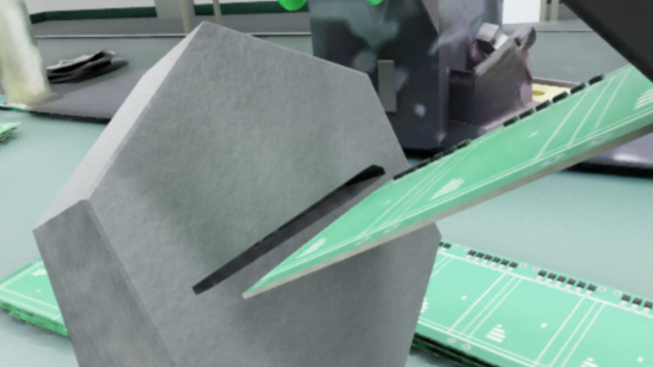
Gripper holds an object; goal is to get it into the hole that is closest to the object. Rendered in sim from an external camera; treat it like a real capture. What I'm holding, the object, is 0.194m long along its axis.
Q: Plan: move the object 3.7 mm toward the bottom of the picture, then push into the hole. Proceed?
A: No. That move goes the wrong way. Swing the object's back end 8 degrees toward the bottom of the picture and 9 degrees toward the viewer, pivoting on its leading end. Move the object 3.7 mm toward the top of the picture. Then slide it straight in.
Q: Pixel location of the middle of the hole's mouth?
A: x=304, y=221
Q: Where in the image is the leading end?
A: x=330, y=228
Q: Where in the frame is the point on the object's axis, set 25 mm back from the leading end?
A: x=400, y=195
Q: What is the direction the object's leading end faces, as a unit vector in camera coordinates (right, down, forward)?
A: [-0.68, 0.36, 0.64]
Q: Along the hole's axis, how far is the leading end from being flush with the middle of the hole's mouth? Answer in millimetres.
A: 9.5 mm
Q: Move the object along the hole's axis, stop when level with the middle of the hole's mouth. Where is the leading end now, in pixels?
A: x=309, y=233
